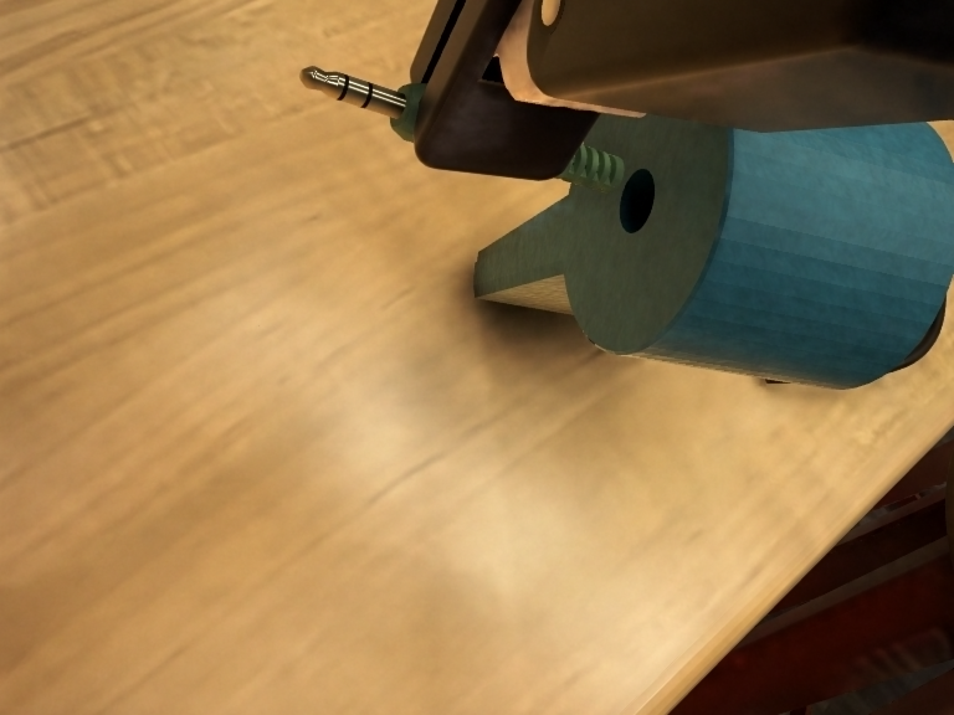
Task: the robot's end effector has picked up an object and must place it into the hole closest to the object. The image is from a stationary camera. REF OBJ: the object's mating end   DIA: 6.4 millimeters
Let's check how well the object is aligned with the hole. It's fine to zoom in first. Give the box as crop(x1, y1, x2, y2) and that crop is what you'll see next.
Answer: crop(570, 100, 730, 260)
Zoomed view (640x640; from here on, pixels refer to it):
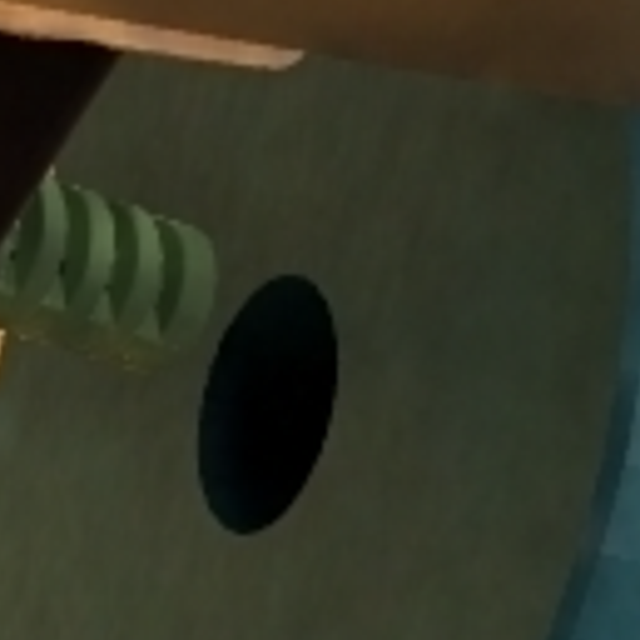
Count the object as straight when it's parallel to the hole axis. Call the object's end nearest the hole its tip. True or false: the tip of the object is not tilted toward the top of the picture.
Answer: True
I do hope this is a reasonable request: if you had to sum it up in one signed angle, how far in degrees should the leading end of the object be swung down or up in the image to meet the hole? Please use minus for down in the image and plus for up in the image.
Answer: +4°
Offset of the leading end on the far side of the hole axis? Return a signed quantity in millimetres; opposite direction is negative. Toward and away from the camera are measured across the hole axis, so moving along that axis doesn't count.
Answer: -0.2
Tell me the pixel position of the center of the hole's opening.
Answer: (266, 404)
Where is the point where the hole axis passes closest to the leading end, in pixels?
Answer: (150, 379)
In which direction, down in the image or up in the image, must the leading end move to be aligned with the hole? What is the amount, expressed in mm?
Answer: 2.9 mm down
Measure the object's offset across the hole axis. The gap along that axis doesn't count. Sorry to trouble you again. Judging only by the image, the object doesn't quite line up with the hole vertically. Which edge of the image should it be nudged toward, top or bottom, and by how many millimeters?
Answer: Bottom, 2.9 mm
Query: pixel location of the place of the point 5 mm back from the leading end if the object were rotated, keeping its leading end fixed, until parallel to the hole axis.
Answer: (55, 275)
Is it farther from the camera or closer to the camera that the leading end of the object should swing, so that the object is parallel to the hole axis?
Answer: closer
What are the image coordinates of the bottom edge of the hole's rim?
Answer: (235, 533)
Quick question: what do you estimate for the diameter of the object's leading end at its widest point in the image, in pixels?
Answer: 155
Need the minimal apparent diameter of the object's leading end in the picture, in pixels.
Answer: 84
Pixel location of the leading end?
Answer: (171, 301)
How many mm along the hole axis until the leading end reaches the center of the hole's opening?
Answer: 5.1 mm
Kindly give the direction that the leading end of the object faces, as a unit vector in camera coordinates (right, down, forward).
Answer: [0.85, 0.19, 0.50]
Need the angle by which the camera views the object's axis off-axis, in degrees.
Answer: 56
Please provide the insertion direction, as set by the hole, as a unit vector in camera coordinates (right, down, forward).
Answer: [0.90, 0.14, 0.41]
